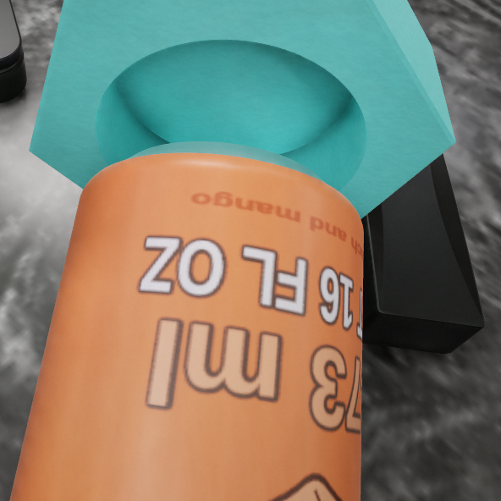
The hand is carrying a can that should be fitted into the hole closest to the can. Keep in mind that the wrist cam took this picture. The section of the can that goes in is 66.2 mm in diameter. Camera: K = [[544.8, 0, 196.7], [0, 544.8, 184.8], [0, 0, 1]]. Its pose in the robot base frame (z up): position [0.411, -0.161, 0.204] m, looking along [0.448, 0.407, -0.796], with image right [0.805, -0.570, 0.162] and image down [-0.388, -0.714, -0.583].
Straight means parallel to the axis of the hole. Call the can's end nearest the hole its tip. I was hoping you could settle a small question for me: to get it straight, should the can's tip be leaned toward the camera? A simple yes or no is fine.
No
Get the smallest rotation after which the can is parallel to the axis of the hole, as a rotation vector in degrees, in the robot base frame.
[-11, 9, 0]
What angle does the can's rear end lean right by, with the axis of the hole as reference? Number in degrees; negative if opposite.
-1.8
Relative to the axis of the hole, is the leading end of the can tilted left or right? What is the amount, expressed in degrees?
right, 1.8 deg
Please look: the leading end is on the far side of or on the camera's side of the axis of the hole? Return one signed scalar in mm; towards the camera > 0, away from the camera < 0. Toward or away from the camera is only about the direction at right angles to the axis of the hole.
-3.5
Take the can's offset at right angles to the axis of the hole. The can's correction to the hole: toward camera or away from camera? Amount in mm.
Toward camera, 3.5 mm.
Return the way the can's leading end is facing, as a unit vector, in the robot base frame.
[0.63, 0.73, 0.24]
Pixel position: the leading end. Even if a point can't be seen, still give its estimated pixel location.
[223, 188]
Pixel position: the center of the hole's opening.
[227, 148]
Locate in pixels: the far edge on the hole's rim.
[221, 222]
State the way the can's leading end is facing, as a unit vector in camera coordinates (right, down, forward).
[0.13, -0.91, 0.39]
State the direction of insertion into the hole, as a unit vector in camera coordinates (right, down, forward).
[0.10, -0.79, 0.60]
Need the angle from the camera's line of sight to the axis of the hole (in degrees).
48.9 deg
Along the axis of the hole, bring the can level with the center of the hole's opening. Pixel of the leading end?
[225, 157]
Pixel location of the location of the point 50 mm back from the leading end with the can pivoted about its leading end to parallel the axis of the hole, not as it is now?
[204, 398]
